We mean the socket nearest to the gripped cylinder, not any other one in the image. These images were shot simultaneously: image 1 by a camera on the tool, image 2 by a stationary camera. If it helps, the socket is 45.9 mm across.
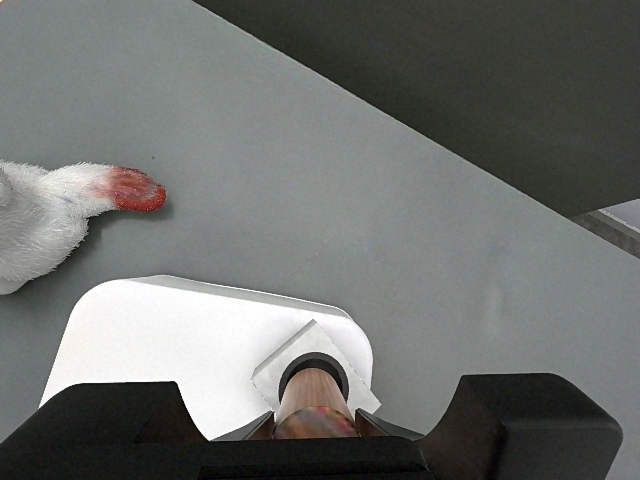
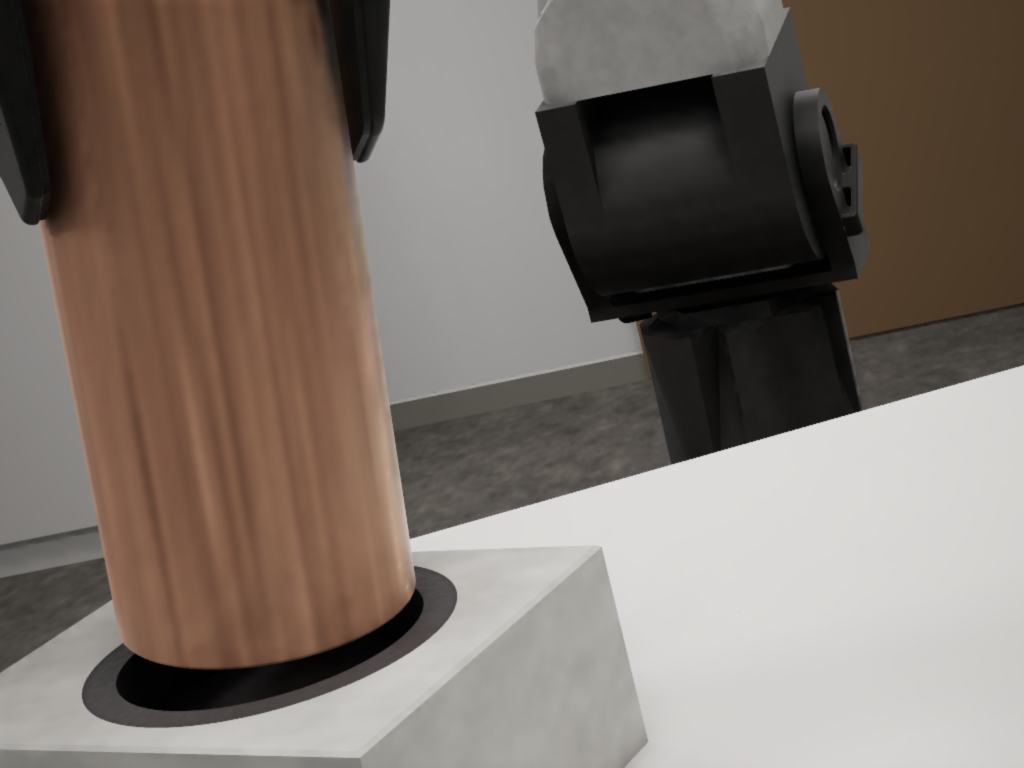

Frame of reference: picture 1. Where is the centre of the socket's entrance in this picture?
(314, 389)
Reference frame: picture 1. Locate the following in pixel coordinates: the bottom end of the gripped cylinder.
(312, 399)
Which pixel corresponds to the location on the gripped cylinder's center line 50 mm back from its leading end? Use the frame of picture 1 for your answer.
(313, 424)
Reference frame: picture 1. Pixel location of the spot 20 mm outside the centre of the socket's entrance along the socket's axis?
(317, 399)
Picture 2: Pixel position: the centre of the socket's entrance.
(270, 640)
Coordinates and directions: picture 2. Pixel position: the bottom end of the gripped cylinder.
(268, 604)
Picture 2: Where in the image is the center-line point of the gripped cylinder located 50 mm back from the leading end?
(212, 279)
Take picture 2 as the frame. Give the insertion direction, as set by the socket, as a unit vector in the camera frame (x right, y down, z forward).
[0.23, 0.94, 0.25]
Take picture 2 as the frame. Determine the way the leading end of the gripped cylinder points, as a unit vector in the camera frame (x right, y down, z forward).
[0.12, 0.94, 0.31]
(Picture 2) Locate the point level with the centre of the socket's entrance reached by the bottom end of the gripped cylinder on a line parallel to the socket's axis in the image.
(274, 625)
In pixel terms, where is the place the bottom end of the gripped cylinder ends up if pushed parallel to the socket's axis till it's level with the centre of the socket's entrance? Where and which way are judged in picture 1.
(311, 397)
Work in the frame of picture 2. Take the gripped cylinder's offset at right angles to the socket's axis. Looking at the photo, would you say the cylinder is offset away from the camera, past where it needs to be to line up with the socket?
Yes
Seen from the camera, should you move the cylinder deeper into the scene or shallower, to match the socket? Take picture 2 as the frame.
Shallower
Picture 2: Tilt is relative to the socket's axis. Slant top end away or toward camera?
away
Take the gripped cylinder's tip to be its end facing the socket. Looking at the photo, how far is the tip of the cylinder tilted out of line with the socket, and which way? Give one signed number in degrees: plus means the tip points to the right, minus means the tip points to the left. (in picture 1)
3°
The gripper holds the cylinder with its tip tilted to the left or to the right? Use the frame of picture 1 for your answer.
The tip is tilted to the right.
